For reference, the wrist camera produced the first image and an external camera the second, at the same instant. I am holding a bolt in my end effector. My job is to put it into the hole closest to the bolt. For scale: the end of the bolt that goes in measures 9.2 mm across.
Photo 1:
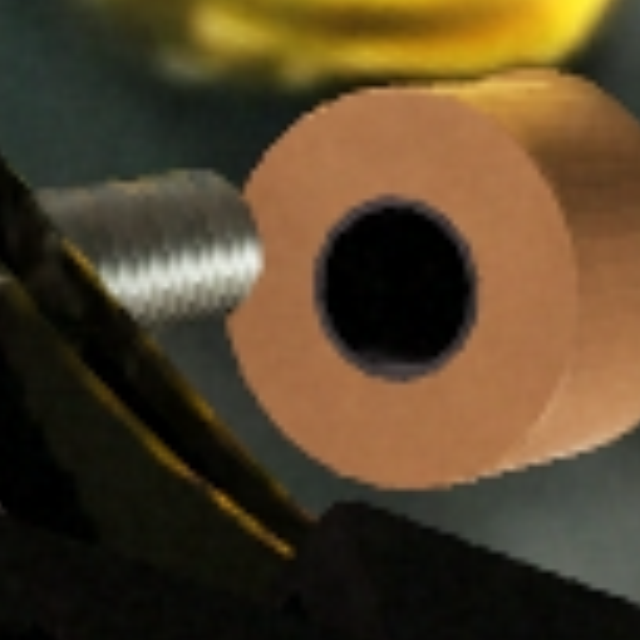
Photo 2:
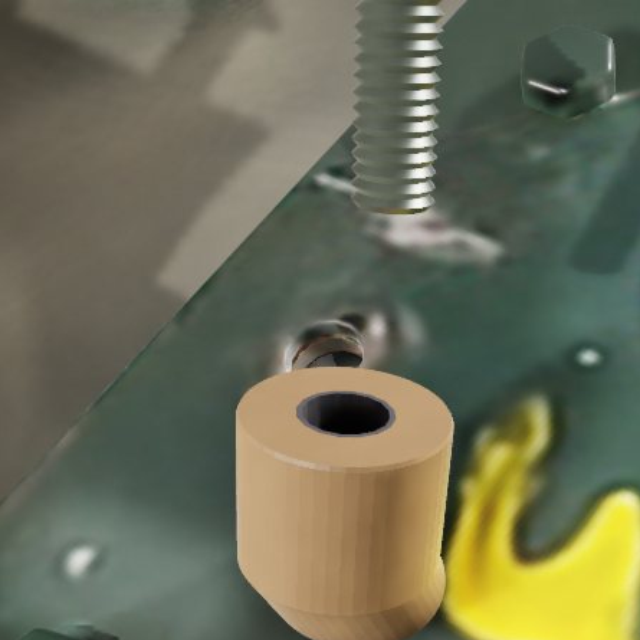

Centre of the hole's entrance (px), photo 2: [346, 413]
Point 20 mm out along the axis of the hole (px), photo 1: [248, 308]
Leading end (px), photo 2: [392, 206]
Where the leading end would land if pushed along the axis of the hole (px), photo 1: [408, 223]
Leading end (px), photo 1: [204, 244]
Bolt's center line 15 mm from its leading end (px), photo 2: [397, 61]
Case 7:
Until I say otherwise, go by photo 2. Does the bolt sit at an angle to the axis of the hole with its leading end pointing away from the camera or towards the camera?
Towards
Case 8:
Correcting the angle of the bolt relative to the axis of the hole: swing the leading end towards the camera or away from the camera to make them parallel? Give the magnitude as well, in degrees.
Away, 5°
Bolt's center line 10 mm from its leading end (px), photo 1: [106, 262]
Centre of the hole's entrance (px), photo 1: [394, 288]
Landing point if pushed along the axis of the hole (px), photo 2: [378, 423]
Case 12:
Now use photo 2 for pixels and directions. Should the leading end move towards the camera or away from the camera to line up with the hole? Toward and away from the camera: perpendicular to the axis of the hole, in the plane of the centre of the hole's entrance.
Away
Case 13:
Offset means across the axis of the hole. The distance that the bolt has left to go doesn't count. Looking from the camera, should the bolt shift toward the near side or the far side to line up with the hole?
Far side
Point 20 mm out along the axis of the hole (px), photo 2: [353, 259]
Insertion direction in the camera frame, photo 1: [0.55, -0.04, 0.83]
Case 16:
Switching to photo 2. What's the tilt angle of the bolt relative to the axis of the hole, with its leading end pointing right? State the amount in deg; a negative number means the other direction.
2
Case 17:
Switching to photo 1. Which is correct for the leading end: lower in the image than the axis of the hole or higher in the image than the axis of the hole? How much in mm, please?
Higher, 4 mm
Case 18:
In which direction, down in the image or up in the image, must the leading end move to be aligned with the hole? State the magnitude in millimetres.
Down, 4 mm
